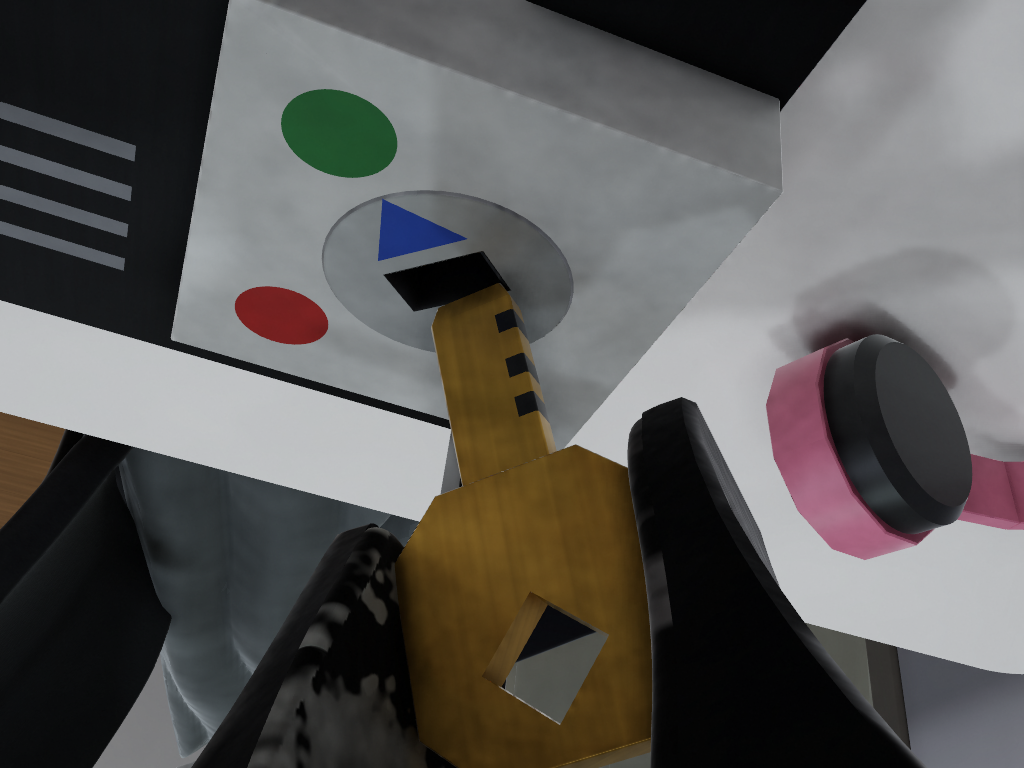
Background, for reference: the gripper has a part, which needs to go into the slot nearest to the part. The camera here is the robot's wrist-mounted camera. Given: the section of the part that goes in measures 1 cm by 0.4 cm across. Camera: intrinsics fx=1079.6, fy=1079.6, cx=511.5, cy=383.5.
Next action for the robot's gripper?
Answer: Swing the part's rear end 18° to the left, pivoting on its leading end. Turn it 4° anticlockwise, as seen from its rear end. Shift the part 3.1 mm to the left and 0.9 mm further from the camera. Then push it straight in.

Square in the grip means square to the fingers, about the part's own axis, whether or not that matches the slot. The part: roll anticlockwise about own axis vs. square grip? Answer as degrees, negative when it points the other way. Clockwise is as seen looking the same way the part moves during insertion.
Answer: -4
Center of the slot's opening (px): (447, 282)
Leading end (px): (471, 298)
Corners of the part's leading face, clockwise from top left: (431, 306), (501, 277), (511, 290), (442, 318)
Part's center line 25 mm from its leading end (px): (513, 486)
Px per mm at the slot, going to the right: 8.5
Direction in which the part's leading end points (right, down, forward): [-0.20, -0.83, 0.52]
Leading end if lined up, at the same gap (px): (444, 297)
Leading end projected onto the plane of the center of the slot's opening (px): (473, 282)
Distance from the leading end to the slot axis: 3.2 mm
